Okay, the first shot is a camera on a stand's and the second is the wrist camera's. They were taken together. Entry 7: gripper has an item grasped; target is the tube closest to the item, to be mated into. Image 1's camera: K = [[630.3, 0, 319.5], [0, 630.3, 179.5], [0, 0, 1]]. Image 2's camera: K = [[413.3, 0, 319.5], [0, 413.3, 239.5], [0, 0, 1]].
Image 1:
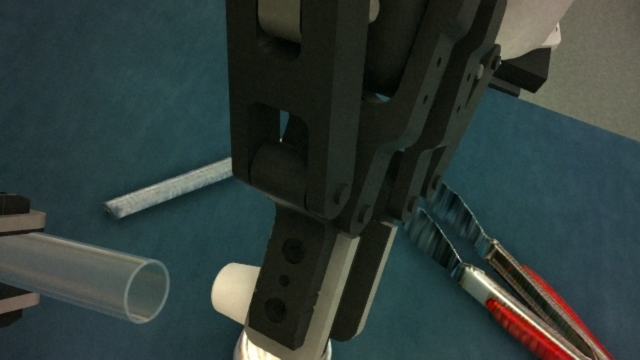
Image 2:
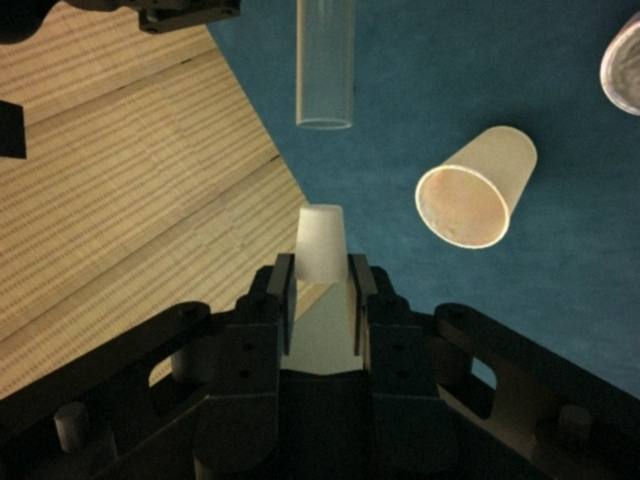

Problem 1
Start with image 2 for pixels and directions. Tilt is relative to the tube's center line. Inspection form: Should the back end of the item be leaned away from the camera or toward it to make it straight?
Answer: The back end should be leaned 4° toward the camera.

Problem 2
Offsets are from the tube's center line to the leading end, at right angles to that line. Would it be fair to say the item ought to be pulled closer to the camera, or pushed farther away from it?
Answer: pushed
